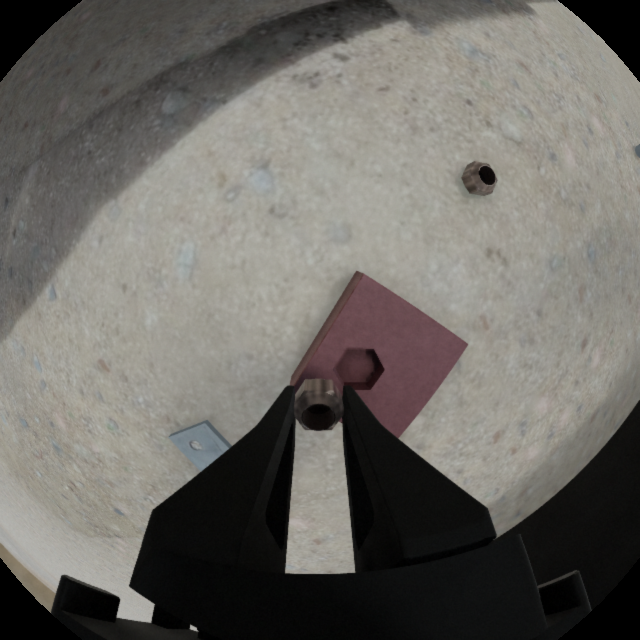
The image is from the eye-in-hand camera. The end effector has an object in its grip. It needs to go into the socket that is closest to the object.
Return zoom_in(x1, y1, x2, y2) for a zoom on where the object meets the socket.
zoom_in(220, 270, 460, 510)
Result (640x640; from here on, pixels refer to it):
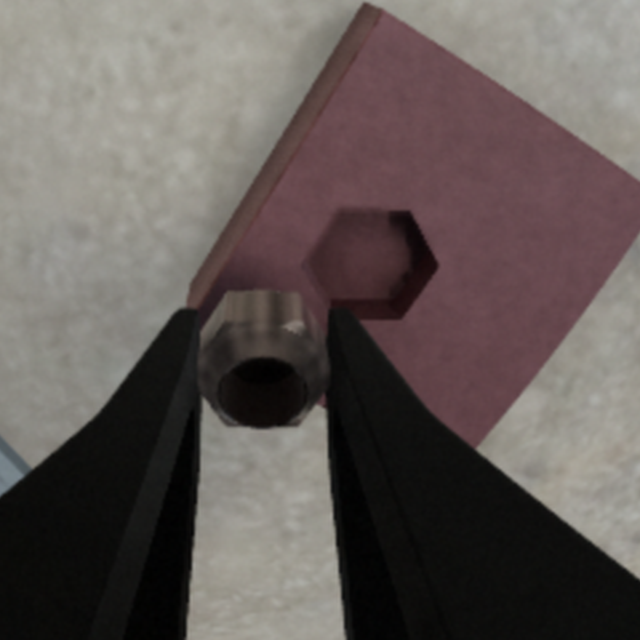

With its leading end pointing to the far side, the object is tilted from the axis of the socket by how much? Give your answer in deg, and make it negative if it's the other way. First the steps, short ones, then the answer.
If it were straight, the object would be seen about 29° from end-on
It's seen about 31° from end-on
Its rear end leans 31 - 29 = 2° to the far side, so its leading end points to the near side
So: -2

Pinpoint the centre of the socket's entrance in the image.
[370, 266]

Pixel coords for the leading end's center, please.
[262, 339]

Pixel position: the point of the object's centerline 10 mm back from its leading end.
[262, 373]

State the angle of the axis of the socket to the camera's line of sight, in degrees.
25

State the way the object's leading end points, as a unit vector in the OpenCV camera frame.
[-0.01, -0.25, 0.97]

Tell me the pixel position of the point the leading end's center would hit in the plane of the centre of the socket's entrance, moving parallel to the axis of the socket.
[262, 279]
